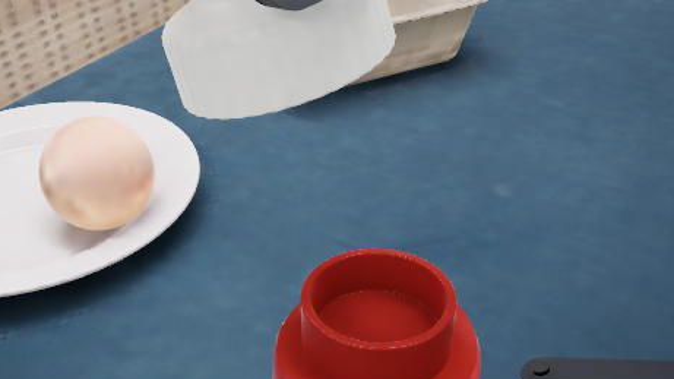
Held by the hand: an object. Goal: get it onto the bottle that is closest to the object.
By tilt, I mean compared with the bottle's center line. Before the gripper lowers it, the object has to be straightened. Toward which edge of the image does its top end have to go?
Right

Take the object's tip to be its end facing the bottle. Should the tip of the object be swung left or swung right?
It should be swung left.

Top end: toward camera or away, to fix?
toward

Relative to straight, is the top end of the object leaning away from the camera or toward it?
It leans 4.7 degrees away from the camera.

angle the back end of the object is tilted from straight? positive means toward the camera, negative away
-4.7°

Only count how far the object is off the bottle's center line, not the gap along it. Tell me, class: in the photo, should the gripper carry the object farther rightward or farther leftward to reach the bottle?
It should carry it farther rightward.

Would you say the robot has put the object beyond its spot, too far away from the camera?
Yes

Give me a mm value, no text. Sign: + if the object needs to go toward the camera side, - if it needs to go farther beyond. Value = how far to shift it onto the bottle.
13.4
